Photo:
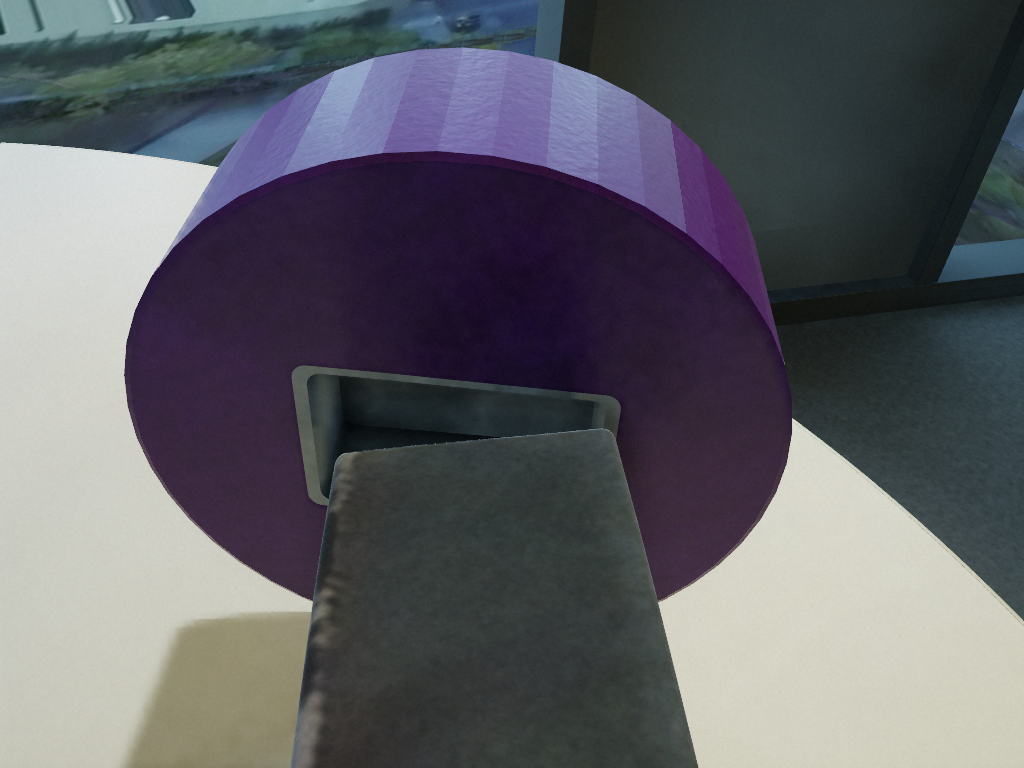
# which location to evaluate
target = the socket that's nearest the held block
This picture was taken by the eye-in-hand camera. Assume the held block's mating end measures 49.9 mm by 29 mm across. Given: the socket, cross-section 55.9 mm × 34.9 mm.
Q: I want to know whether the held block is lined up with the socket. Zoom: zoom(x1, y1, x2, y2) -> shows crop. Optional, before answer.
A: zoom(190, 188, 770, 768)
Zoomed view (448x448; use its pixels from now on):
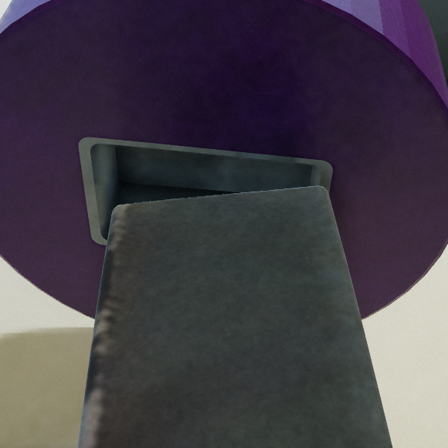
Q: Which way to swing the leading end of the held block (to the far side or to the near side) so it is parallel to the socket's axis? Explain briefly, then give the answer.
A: If it were straight, the held block would be seen about 48° from end-on
It's seen about 42° from end-on
Its back end leans 48 - 42 = 6° to the near side, so its leading end points to the far side
Answer: Near side
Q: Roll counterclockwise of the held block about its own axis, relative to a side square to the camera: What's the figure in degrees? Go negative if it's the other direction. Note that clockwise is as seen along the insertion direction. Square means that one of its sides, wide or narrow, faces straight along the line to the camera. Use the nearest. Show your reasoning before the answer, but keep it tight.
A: Across its leading end, its midline runs from (124, 246) to (327, 223)
Square to the camera, that would run from (123, 240) to (327, 229)
So it's rolled about 5° counterclockwise
Answer: 5
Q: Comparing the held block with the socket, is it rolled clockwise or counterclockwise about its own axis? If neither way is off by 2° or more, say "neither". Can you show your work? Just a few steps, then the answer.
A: Across its leading end, its midline runs from (124, 246) to (327, 223)
Matched to the socket, that would run from (122, 234) to (326, 235)
So it's rolled about 9° counterclockwise
Answer: Counterclockwise
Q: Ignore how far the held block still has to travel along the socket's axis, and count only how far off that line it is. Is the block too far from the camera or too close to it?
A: Too close to the camera, by 2.8 mm.
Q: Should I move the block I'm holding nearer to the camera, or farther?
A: I should move it farther.
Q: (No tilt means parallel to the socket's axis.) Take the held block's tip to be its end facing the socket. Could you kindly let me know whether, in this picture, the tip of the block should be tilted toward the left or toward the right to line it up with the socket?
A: The tip should be tilted toward the right.
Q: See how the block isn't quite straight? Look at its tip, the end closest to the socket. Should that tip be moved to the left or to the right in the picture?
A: Right
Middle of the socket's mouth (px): (205, 204)
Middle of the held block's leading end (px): (225, 235)
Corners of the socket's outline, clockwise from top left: (89, 142), (324, 162), (307, 258), (100, 240)
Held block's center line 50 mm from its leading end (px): (234, 419)
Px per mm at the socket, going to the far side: 2.8
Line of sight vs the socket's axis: 46°
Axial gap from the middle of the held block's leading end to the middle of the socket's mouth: 12.0 mm
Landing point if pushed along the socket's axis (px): (229, 199)
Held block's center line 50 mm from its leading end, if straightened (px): (202, 435)
